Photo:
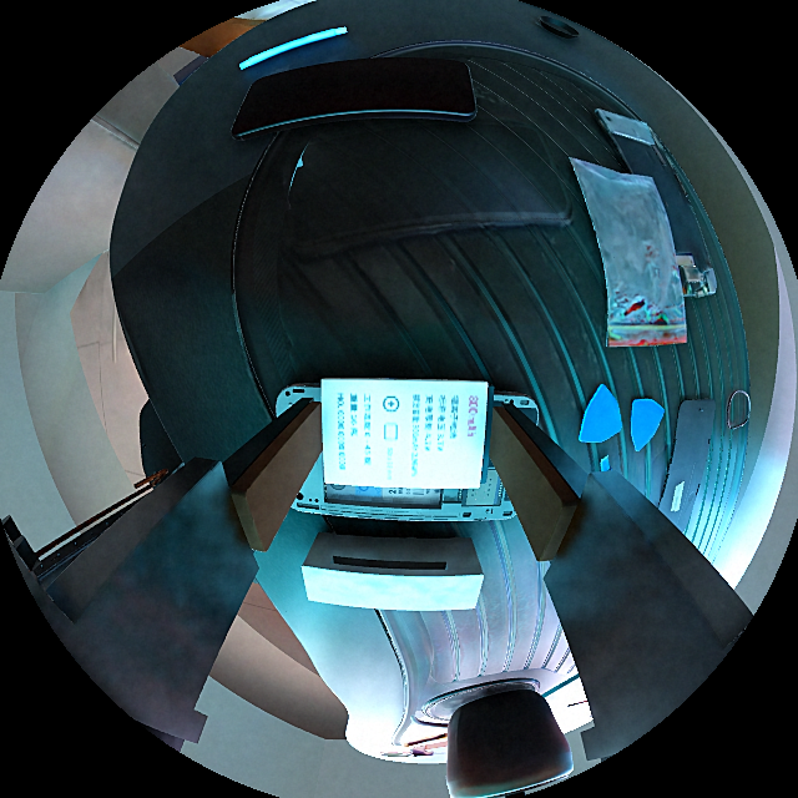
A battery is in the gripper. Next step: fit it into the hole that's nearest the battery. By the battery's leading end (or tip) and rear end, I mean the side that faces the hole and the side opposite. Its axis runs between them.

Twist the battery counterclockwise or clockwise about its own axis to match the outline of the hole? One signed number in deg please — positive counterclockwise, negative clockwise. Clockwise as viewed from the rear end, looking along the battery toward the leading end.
1
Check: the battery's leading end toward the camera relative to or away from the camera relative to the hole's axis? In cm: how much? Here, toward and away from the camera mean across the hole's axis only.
toward, 1.80 cm
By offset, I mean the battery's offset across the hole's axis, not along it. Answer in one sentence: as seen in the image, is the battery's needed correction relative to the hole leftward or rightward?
Its needed correction is leftward.
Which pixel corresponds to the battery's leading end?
(404, 485)
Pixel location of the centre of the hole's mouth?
(389, 564)
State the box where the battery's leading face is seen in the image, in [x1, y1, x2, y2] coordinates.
[324, 478, 485, 488]
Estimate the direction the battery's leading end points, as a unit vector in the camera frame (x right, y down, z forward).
[-0.02, 0.99, 0.13]
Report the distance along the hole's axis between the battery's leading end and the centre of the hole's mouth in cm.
4.96 cm
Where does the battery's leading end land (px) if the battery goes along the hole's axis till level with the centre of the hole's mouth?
(399, 593)
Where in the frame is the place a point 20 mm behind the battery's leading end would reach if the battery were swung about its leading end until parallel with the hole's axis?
(407, 423)
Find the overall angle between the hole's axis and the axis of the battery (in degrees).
2 degrees
